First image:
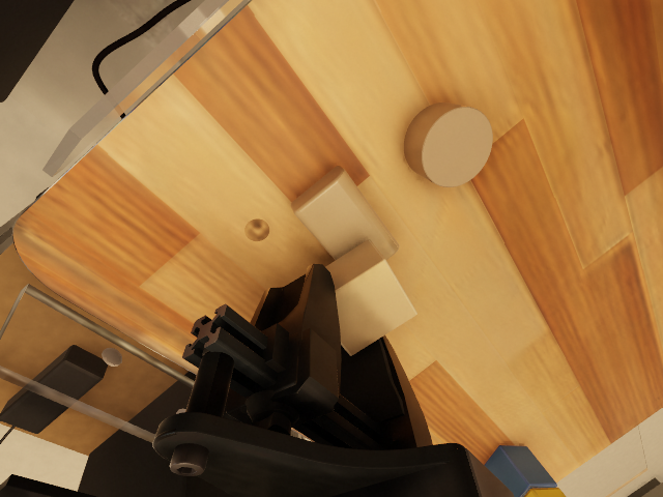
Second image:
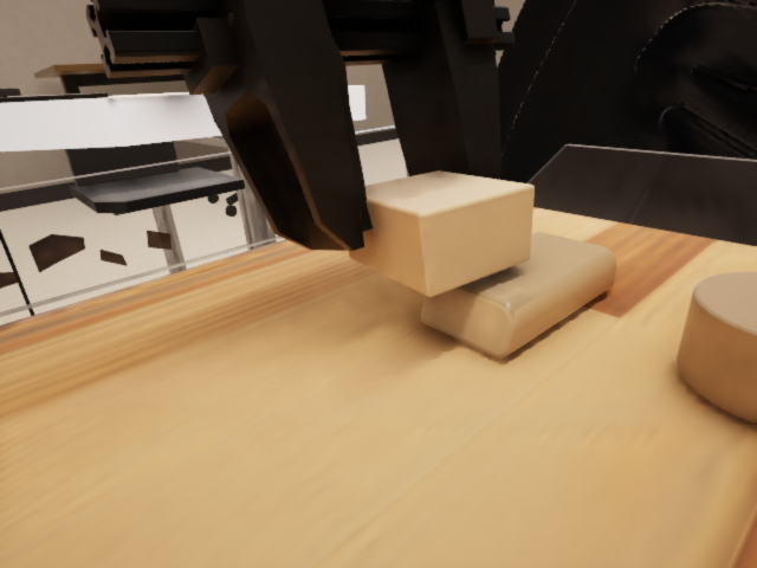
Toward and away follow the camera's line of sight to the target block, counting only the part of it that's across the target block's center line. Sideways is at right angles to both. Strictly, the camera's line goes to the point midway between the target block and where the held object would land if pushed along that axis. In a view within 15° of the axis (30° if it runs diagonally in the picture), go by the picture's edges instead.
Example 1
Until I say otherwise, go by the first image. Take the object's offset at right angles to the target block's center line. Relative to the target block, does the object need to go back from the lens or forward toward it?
Forward toward the lens, 18.0 mm.
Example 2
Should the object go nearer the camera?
Yes
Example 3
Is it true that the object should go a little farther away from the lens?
No
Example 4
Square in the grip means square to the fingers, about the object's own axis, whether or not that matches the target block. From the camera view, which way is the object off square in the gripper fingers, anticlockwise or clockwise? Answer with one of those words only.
clockwise
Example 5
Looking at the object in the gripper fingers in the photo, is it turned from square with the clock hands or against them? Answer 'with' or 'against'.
with
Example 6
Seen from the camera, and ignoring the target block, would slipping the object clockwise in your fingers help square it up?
No
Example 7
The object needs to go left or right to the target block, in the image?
Right
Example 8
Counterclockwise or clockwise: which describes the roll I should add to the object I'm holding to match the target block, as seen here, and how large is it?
Counterclockwise, 6°.
